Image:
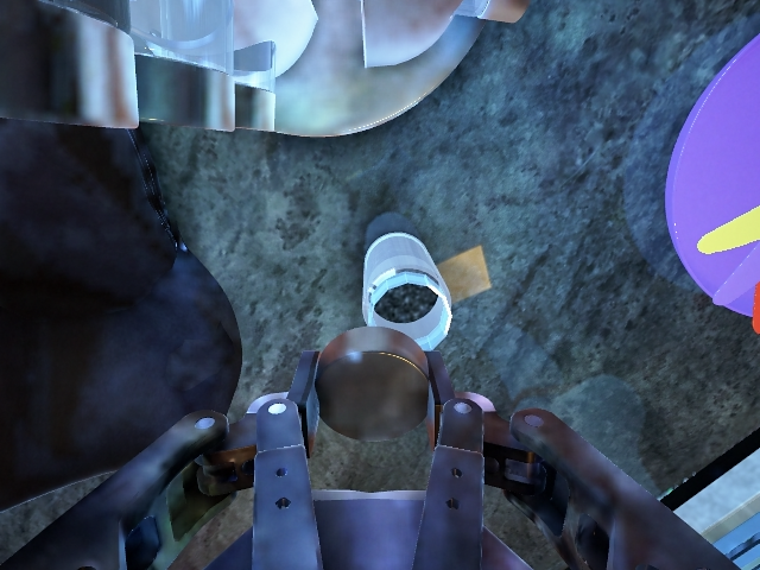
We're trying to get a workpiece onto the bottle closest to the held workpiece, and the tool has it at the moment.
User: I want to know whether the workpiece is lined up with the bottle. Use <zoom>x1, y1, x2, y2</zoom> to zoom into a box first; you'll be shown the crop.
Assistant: <zoom>230, 230, 510, 510</zoom>
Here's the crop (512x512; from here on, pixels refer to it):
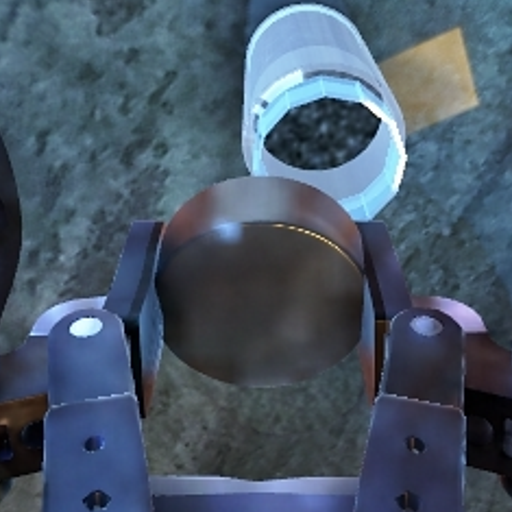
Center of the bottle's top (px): [329, 163]
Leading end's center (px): [262, 258]
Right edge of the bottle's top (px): [405, 155]
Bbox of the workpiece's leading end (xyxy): [160, 173, 362, 333]
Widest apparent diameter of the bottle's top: 152 px
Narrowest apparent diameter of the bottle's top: 138 px
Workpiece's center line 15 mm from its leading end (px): [261, 309]
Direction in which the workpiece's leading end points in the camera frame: [-0.01, -0.46, 0.89]
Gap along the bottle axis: 26.9 mm
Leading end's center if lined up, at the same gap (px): [341, 216]
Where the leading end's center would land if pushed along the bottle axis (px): [261, 201]

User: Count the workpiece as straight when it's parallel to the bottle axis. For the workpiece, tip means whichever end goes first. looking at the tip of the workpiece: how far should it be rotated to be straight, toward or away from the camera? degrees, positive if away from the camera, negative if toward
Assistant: +8.4°

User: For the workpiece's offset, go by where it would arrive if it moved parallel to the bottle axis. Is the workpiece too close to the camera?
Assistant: No.

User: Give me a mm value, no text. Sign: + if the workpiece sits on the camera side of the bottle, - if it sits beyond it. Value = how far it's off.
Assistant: -7.9
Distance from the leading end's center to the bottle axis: 19.2 mm
